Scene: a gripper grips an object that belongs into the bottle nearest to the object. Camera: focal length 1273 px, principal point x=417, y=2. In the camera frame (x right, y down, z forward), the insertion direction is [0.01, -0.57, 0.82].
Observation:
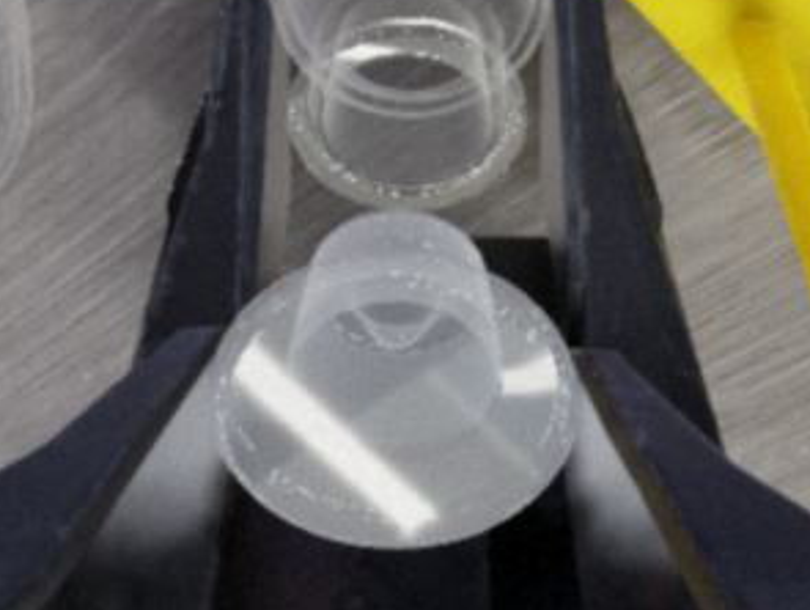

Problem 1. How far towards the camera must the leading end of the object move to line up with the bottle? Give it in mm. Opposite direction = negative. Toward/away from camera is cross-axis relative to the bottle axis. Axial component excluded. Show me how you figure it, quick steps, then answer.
Leading end at x=397, y=283, bottle at x=407, y=127
Gap along the axis ≈ 29.1 mm
Pushed straight in, it lands at x=401, y=124
Its miss has a component of 2.4 px towards the camera
Scale that way ≈ 5.55 px/mm
Offset = 2.4 / 5.55 = 0.4 mm
=> -0.4

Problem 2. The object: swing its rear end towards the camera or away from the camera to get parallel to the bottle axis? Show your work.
If it were straight, the object would be seen about 47° from end-on
It's seen about 38° from end-on
Its rear end leans 47 - 38 = 9° towards the camera, so its leading end points away from the camera
=> Away

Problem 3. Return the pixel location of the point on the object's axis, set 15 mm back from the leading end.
x=394, y=370

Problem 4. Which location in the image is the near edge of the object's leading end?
x=399, y=208

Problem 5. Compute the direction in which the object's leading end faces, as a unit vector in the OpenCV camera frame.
[0.01, -0.43, 0.90]

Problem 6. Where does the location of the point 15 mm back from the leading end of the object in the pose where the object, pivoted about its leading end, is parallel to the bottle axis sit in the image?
x=395, y=386
